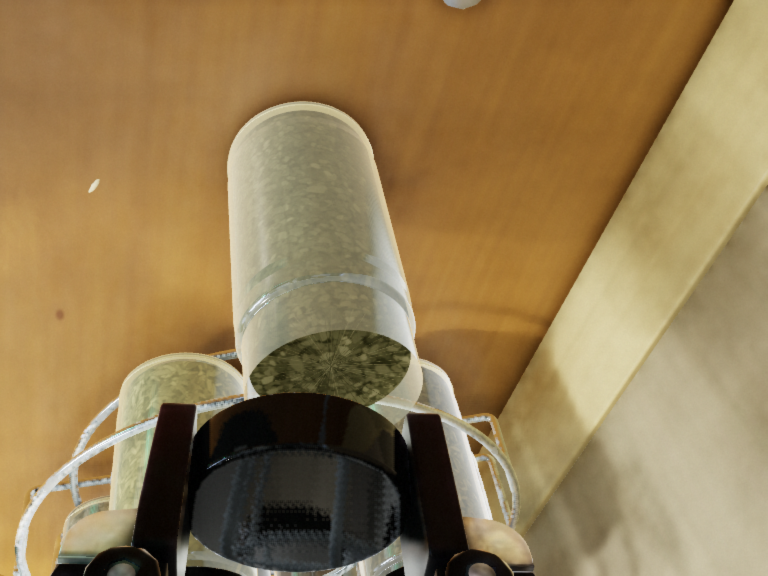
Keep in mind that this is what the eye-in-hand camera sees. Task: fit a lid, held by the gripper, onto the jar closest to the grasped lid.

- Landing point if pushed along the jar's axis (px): (290,376)

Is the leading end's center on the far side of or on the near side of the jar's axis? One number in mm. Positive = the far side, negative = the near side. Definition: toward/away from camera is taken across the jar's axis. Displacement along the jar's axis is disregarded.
1.8

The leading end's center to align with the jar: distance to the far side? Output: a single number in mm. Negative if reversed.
-1.8
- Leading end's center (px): (299,462)
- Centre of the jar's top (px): (330,365)
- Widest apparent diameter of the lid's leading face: 220 px
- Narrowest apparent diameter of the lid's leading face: 130 px
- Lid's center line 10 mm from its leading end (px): (298,504)

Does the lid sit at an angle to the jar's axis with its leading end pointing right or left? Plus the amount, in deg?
6.4° right

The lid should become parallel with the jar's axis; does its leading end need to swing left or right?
Left

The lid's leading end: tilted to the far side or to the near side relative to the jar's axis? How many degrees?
1.1° to the far side

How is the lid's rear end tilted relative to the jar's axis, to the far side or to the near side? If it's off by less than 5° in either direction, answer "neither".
neither

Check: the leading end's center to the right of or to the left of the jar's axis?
Left
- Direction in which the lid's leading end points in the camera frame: [-0.05, -0.68, 0.73]
